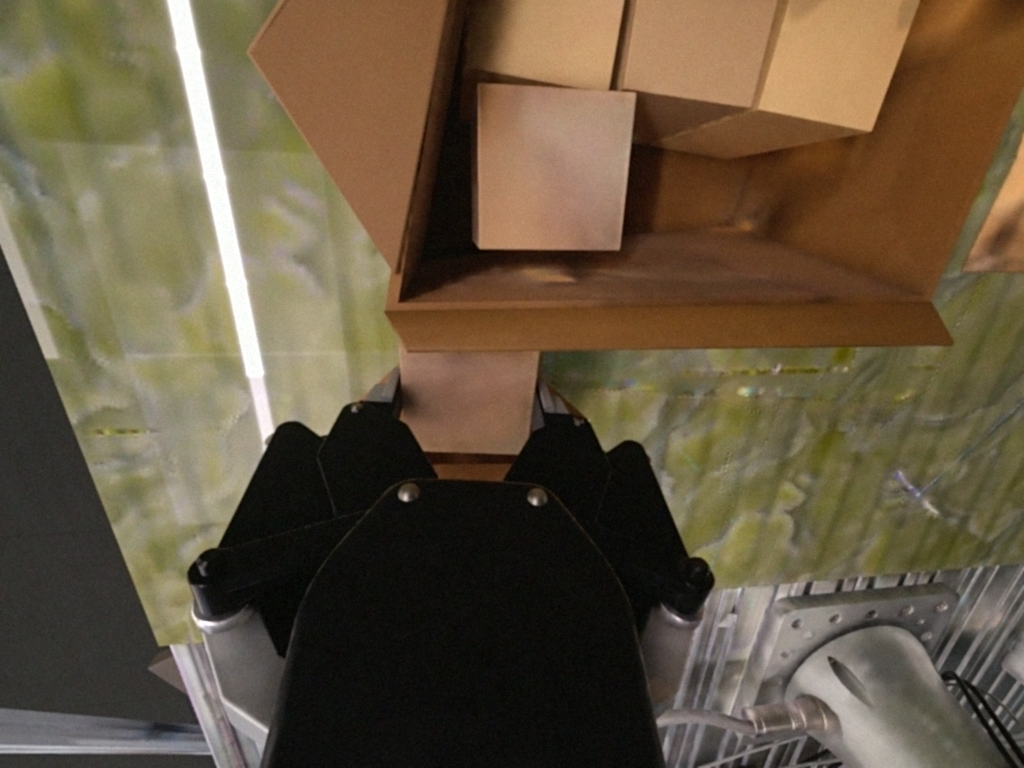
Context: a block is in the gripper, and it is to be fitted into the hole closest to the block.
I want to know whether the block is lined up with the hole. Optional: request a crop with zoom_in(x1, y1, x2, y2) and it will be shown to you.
zoom_in(360, 330, 570, 540)
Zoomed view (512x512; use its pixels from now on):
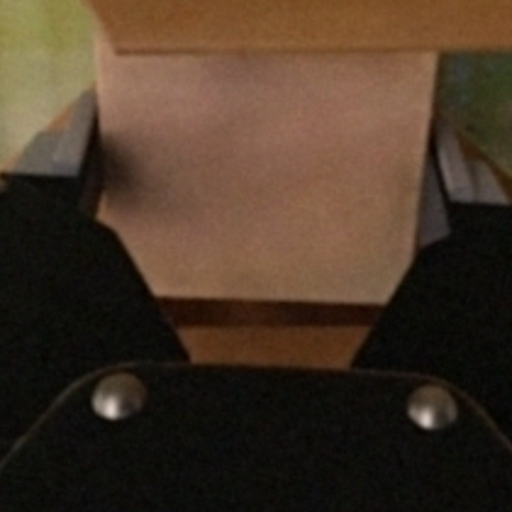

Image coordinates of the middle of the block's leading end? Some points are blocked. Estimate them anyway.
(261,209)

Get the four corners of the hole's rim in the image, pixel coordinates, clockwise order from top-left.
(136,134), (374,135), (409,325), (122,332)

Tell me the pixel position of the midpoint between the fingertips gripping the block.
(265,136)

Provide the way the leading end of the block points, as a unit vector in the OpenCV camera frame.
[-0.10, 0.84, 0.54]

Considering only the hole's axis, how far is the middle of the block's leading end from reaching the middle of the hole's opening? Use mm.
9.1 mm

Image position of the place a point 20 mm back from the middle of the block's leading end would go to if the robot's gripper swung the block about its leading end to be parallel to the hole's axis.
(266,140)

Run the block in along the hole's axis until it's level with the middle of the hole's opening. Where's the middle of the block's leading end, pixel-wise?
(260,238)

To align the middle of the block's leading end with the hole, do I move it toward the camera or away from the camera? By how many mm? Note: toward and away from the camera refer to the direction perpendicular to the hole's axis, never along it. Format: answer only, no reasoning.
4.9 mm away

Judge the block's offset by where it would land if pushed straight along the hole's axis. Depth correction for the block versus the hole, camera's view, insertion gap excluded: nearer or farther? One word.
farther

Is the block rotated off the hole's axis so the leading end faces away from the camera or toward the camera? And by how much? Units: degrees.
8° toward

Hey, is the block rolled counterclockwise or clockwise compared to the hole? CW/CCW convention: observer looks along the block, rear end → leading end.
Clockwise

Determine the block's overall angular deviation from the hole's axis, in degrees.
8
